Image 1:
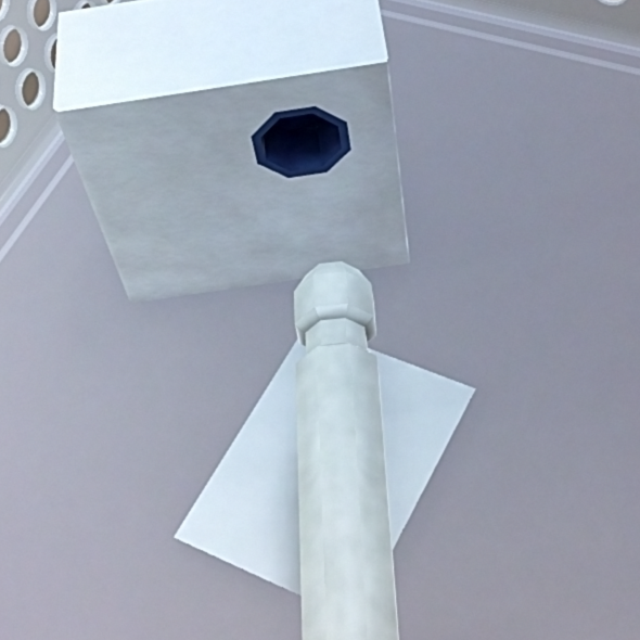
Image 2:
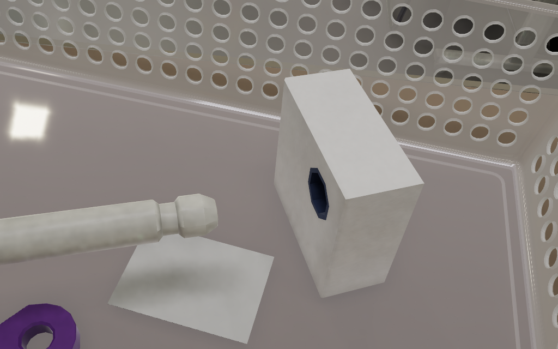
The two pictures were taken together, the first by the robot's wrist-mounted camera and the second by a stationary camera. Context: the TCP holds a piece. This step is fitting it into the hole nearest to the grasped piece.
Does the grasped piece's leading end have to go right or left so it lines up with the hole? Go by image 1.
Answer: Left

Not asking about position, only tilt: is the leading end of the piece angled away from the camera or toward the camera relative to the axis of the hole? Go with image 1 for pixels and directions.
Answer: Away

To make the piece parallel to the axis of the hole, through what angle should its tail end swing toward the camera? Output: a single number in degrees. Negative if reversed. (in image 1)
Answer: -2

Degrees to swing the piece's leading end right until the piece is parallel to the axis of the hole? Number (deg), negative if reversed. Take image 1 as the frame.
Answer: -3

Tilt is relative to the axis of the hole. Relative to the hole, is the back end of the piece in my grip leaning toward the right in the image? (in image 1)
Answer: No

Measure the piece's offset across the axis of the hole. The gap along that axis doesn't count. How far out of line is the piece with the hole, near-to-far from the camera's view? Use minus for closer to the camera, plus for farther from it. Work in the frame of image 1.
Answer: -4.9 mm

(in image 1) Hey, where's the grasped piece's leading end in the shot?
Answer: (333, 278)

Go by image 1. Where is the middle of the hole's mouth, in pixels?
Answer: (301, 143)

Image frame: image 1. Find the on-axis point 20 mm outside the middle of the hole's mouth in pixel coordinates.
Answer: (310, 229)

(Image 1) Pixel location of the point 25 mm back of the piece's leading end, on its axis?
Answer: (339, 410)

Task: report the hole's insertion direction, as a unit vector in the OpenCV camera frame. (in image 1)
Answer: [-0.08, -0.78, 0.62]

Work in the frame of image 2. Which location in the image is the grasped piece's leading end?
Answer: (215, 212)

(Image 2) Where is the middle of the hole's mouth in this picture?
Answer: (318, 193)

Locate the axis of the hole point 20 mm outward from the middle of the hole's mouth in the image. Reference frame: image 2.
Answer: (259, 205)

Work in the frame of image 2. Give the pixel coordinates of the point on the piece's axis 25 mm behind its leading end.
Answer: (129, 224)

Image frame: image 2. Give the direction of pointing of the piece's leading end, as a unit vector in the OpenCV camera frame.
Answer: [0.96, -0.12, 0.25]

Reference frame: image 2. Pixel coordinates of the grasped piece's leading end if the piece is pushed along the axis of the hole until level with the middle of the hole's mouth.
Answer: (323, 190)

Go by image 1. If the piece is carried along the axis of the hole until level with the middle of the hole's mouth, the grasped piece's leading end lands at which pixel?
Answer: (314, 121)

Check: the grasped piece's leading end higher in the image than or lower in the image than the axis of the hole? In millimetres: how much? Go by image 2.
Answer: Higher, 0.5 mm
